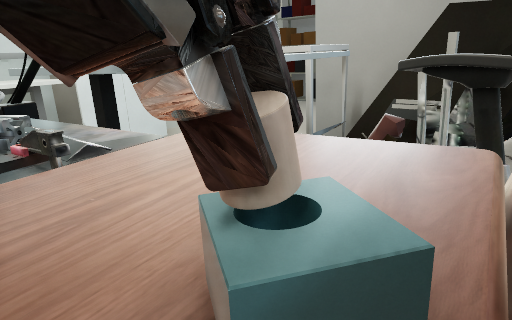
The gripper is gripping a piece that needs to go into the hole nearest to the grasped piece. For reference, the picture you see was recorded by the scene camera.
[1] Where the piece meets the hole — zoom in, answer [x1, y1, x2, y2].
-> [170, 110, 370, 310]
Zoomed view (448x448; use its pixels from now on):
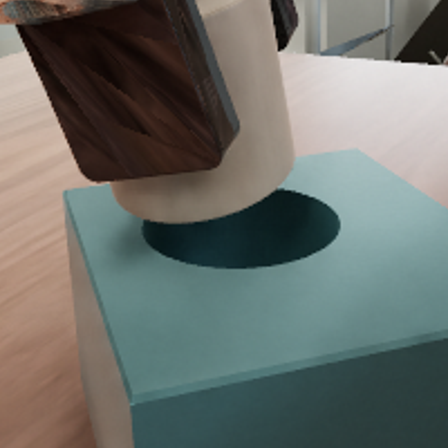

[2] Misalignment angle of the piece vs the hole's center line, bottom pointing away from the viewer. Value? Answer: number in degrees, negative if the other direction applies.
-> 11

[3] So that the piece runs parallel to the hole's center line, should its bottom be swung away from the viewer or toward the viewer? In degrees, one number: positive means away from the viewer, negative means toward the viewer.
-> -11

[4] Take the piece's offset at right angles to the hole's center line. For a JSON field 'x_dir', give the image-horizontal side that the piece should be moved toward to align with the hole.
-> right

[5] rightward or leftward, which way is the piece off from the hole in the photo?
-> leftward

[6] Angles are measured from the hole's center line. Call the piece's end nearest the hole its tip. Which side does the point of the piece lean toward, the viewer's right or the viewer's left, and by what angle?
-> The viewer's right, 9°

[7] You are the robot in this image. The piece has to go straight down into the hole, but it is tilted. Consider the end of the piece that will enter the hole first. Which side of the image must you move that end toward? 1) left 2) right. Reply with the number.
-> 1

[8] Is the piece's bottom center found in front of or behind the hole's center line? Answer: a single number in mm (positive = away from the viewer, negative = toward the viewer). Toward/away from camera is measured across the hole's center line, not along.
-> 2.0

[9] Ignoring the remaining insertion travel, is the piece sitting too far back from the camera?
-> Yes.

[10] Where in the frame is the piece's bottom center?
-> (203, 169)

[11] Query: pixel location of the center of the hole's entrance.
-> (240, 222)

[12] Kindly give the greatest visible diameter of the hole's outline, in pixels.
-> 198 px

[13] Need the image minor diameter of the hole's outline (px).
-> 82 px

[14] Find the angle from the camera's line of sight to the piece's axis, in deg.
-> 59°

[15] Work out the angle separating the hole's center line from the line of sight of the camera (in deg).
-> 66°

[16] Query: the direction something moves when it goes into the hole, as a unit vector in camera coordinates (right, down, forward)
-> [0.05, 0.96, 0.28]

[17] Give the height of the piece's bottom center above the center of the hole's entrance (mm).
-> 8.3 mm

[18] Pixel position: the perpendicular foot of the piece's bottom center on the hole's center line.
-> (238, 172)

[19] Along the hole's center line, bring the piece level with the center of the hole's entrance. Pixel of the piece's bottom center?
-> (205, 218)
